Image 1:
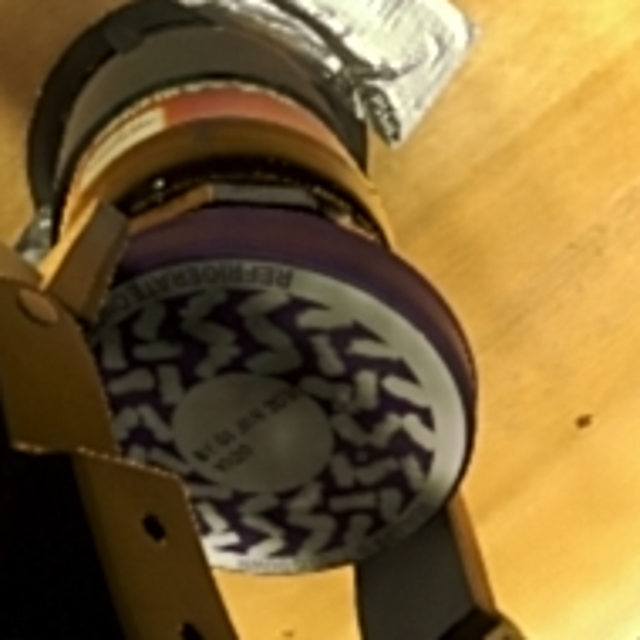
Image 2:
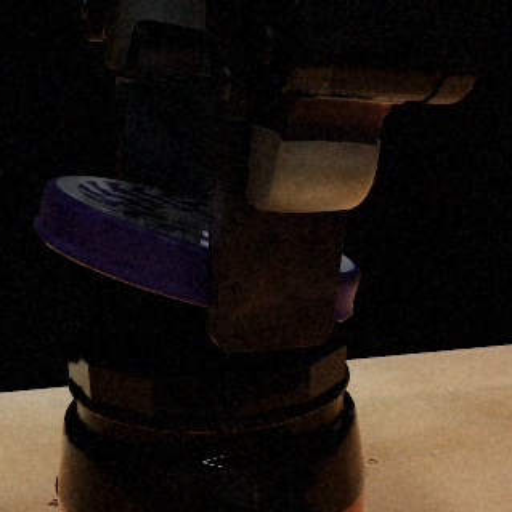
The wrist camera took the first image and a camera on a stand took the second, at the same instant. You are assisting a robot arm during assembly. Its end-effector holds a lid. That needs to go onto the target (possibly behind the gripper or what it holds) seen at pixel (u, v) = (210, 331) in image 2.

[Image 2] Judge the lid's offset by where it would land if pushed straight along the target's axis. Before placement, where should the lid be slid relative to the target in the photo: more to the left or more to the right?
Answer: It should be slid more to the right.

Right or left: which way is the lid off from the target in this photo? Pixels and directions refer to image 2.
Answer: It's off to the left.

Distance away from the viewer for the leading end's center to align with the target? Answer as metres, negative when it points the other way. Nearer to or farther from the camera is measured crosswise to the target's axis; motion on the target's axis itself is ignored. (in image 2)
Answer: 0.0017

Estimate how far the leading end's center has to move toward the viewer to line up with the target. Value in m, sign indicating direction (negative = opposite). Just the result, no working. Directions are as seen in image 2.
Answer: -0.0017

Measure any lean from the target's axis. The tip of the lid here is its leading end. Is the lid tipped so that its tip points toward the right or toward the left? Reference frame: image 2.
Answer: Its tip points toward the left.

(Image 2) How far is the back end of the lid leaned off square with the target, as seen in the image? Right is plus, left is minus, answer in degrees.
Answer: 16°

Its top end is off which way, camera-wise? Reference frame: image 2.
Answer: Away from the camera.

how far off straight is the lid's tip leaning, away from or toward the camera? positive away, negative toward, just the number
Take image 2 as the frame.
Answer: -2°
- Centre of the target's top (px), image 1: [244, 366]
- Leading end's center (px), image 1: [258, 398]
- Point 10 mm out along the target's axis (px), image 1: [250, 395]
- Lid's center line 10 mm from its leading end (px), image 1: [250, 442]
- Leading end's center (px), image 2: [199, 267]
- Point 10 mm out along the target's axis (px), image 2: [208, 287]
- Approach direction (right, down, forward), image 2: [-0.02, 0.93, 0.37]
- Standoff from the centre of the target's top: 0.0148 m
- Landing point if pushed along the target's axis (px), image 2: [201, 333]
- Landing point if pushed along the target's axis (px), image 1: [248, 353]

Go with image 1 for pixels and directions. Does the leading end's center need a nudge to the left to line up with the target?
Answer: Yes

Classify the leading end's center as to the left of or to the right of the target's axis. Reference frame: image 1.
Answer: Right
